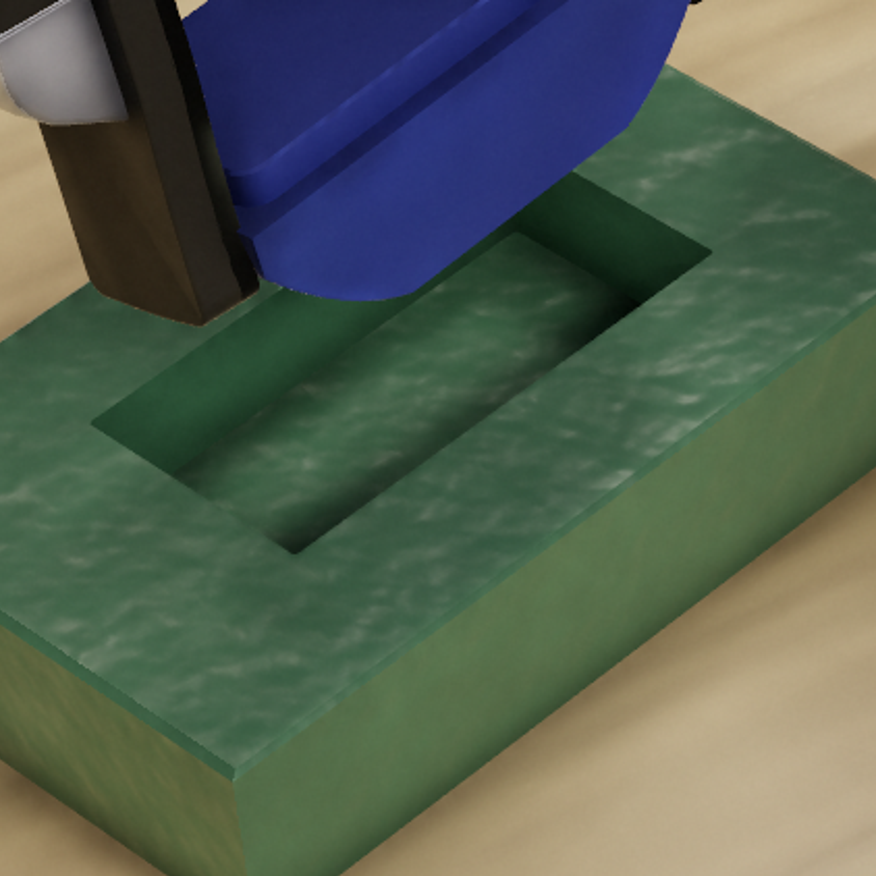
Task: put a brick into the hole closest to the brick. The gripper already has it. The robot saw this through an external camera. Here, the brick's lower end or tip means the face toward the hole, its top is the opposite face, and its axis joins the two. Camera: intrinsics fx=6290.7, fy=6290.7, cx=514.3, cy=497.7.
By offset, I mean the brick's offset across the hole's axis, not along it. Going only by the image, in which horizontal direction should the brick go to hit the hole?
Leftward

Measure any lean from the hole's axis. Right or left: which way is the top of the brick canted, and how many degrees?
Left, 8.1 degrees

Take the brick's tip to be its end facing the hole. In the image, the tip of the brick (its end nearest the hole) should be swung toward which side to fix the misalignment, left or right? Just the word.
left

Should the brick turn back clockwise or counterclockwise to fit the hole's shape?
counterclockwise

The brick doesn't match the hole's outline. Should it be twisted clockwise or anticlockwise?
anticlockwise

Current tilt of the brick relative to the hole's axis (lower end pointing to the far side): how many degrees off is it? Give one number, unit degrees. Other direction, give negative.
-0.7

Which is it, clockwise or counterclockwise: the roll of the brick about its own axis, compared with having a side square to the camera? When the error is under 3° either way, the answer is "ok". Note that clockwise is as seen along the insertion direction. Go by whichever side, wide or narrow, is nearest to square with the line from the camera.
counterclockwise

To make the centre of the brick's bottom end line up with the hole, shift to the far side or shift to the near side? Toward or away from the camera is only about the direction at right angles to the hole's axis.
far side

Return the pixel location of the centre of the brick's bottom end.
(422, 155)

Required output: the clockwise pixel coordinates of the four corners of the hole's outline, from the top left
(87, 422), (505, 132), (714, 252), (294, 555)

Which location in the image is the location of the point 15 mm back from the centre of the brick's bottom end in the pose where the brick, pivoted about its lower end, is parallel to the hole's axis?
(409, 45)

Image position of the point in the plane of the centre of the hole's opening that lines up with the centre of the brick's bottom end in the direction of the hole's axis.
(442, 335)
